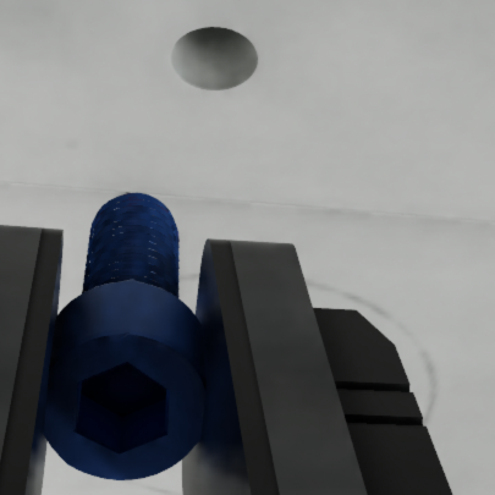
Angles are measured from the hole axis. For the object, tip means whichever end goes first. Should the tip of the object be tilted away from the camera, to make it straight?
No
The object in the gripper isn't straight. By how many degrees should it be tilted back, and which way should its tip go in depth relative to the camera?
24°, tip toward the camera
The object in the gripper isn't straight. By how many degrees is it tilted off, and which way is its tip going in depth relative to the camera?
24°, tip away from the camera
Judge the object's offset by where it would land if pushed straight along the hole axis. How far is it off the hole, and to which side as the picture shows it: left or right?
6.8 mm to the left
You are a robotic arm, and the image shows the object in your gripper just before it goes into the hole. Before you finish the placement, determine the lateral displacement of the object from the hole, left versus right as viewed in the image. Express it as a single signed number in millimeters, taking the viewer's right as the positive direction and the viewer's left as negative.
-6.8 mm
